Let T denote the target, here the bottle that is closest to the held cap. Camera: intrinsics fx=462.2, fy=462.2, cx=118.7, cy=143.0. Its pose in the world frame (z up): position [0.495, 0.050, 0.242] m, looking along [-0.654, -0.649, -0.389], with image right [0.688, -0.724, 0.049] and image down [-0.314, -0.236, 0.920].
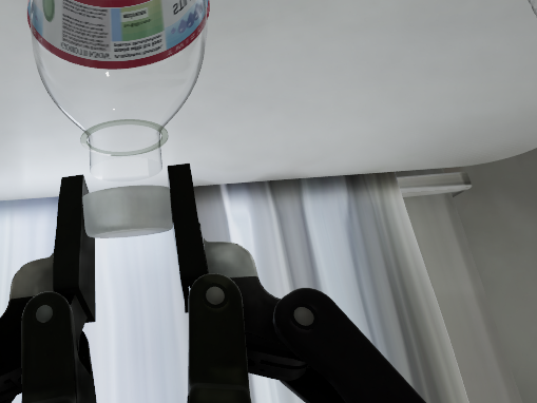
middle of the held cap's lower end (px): (127, 194)
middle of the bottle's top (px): (126, 170)
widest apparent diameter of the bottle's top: 73 px
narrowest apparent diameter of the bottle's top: 24 px
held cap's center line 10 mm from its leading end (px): (130, 227)
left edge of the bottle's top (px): (89, 172)
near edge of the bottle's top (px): (125, 157)
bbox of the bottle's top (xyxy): [90, 157, 162, 181]
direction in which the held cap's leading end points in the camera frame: [-0.09, -0.95, 0.28]
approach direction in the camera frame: [-0.05, -0.92, 0.39]
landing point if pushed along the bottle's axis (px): (125, 172)
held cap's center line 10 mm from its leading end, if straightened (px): (129, 226)
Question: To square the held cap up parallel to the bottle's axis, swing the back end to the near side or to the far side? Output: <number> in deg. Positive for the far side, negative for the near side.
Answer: -6
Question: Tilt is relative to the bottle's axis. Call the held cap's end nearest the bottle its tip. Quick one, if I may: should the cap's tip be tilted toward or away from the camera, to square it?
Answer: Away
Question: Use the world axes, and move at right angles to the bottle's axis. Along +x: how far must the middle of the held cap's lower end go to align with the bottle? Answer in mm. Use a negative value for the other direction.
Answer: 2
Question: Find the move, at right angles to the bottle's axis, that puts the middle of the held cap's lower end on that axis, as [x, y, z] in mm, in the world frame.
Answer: [1.7, 1.5, 0.0]
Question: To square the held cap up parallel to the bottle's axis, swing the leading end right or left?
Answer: right
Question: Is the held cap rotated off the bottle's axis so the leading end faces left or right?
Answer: left
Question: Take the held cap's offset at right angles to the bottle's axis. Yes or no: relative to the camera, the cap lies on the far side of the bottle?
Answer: Yes
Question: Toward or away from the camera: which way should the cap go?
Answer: Toward the camera
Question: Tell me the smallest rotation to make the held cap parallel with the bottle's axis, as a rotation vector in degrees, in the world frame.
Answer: [-6, 3, 0]
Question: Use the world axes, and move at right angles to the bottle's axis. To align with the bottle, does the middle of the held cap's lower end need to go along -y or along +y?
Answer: +y
